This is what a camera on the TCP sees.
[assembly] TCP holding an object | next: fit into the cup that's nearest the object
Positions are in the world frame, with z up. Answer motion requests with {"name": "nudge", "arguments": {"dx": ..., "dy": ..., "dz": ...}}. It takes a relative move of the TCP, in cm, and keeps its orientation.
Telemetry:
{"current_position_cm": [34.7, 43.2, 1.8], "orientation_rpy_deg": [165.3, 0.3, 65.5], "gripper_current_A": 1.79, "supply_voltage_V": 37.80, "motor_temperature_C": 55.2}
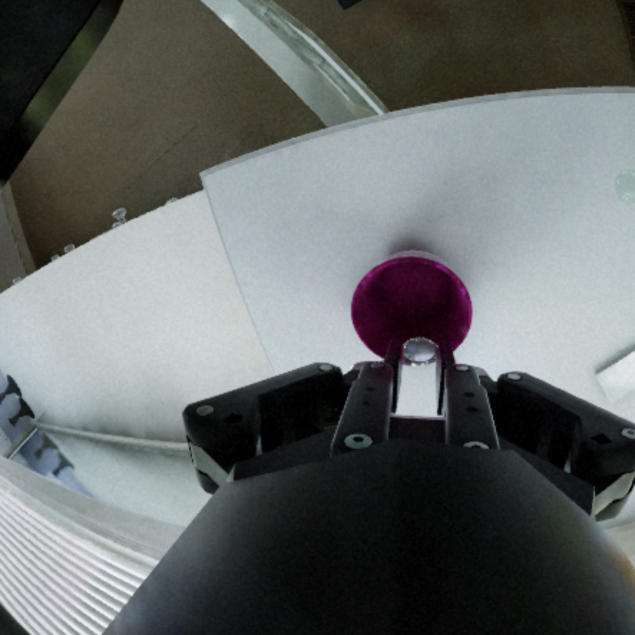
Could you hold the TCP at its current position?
{"name": "nudge", "arguments": {"dx": 0.0, "dy": 0.0, "dz": 0.0}}

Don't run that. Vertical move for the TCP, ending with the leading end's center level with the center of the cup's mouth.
{"name": "nudge", "arguments": {"dx": 0.0, "dy": 0.0, "dz": -0.4}}

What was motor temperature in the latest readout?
55.2 C
